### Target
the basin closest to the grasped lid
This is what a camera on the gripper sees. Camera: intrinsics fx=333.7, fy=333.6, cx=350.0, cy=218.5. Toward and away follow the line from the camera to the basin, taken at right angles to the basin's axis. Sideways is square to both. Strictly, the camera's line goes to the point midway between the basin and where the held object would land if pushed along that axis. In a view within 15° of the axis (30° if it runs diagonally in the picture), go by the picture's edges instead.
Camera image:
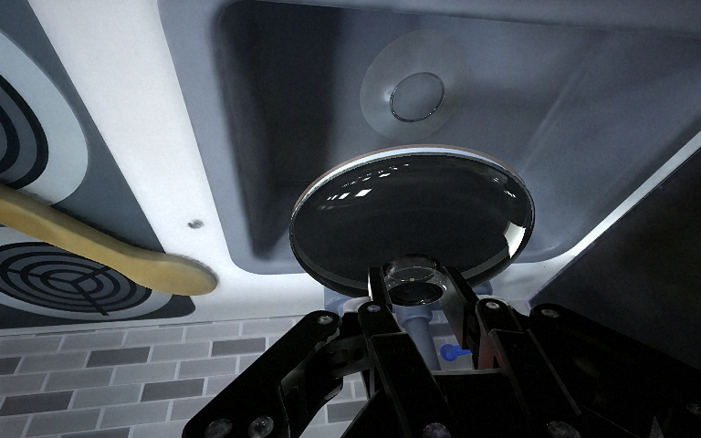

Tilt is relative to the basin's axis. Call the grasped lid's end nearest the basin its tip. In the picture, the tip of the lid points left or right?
right
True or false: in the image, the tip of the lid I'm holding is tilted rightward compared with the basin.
True
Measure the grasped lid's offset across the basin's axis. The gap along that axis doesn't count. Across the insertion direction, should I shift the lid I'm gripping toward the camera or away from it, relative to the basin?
I should shift it toward the camera.
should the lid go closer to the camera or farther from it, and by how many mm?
closer to the camera, 4.5 mm
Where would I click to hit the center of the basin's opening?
(455, 178)
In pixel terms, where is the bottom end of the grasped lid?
(406, 234)
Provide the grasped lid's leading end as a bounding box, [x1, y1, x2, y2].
[290, 143, 530, 285]
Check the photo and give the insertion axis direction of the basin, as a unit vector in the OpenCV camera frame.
[-0.12, -0.77, 0.63]
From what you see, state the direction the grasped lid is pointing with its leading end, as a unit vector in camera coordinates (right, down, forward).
[-0.01, -0.79, 0.61]
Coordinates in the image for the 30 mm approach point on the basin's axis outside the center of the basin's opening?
(474, 220)
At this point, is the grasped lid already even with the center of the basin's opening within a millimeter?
no
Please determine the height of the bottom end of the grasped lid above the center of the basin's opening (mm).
21.3 mm
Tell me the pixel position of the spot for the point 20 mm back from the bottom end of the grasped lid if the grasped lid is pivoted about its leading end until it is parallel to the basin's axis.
(415, 265)
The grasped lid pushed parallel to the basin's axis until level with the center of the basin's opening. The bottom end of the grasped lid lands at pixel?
(397, 204)
